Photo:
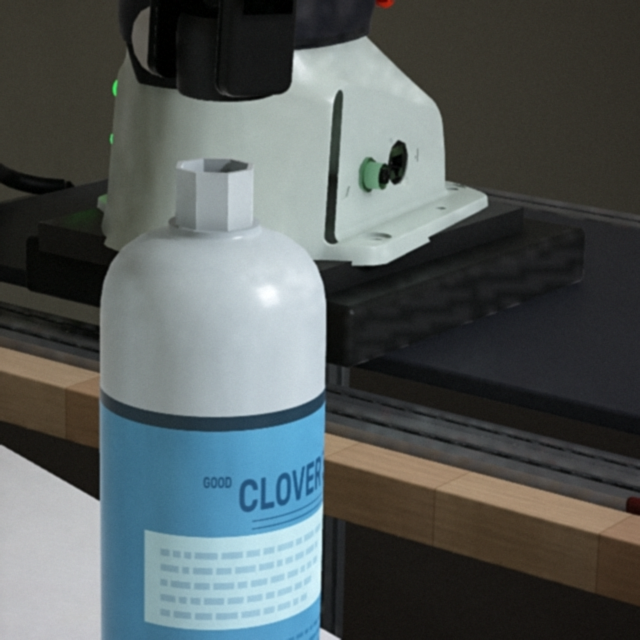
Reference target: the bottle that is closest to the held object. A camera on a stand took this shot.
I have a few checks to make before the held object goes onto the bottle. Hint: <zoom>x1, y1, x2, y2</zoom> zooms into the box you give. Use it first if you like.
<zoom>130, 10, 330, 210</zoom>
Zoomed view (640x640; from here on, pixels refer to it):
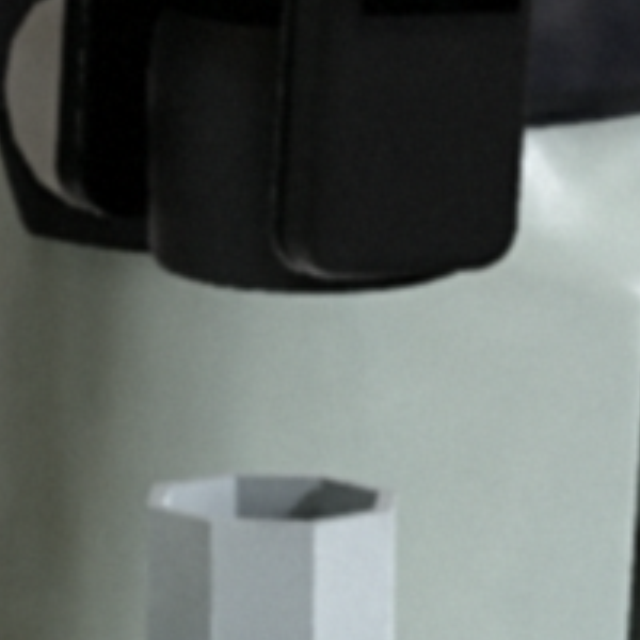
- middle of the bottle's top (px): [271, 497]
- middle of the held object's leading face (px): [312, 263]
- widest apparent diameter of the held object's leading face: 324 px
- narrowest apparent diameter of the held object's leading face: 67 px
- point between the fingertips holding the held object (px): [284, 237]
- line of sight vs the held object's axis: 78.1 degrees
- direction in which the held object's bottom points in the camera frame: [-0.01, 0.95, 0.30]
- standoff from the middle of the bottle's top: 21.1 mm
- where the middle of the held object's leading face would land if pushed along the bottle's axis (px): [309, 507]
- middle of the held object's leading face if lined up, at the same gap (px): [273, 255]
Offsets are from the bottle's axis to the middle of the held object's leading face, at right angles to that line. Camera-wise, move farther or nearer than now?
Farther
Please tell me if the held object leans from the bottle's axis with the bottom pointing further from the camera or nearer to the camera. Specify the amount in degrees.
1.7 degrees further
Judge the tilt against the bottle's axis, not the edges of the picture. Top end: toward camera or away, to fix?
away
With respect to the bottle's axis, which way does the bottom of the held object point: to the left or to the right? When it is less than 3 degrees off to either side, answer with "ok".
ok
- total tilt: 1.8 degrees
